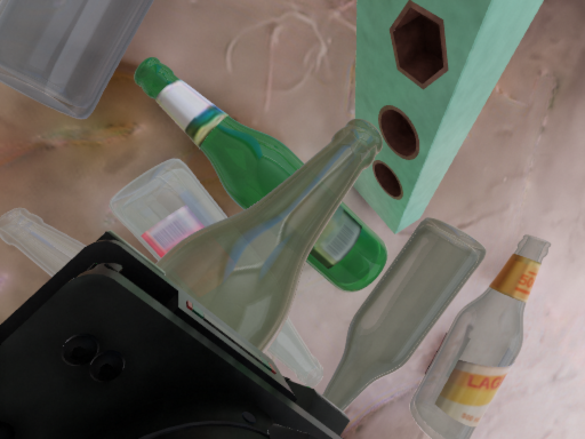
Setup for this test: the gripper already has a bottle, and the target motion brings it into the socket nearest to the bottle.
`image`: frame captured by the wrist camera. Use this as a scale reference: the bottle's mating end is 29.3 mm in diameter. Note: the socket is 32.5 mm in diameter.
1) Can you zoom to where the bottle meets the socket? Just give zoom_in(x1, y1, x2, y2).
zoom_in(210, 0, 460, 250)
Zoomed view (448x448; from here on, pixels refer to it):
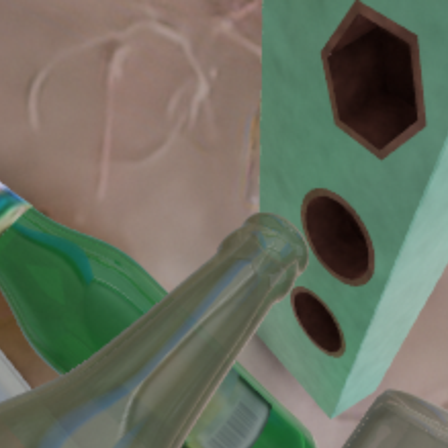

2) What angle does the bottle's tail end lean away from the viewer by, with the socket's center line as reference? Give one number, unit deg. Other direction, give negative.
-10.3

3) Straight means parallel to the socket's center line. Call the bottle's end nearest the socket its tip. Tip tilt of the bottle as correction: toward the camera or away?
As correction, the tip should be tilted 10.3° toward the camera.

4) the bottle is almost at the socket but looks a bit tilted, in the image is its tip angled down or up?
its tip is angled up.

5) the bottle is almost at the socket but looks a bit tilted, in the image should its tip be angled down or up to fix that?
its tip should be angled down.
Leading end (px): (278, 240)
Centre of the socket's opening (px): (335, 239)
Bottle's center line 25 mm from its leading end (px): (235, 289)
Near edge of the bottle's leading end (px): (297, 225)
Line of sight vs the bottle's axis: 56.3 degrees
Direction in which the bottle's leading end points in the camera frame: [0.65, -0.73, 0.20]
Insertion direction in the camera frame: [0.84, -0.54, 0.06]
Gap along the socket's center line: 17.7 mm
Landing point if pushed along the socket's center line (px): (320, 214)
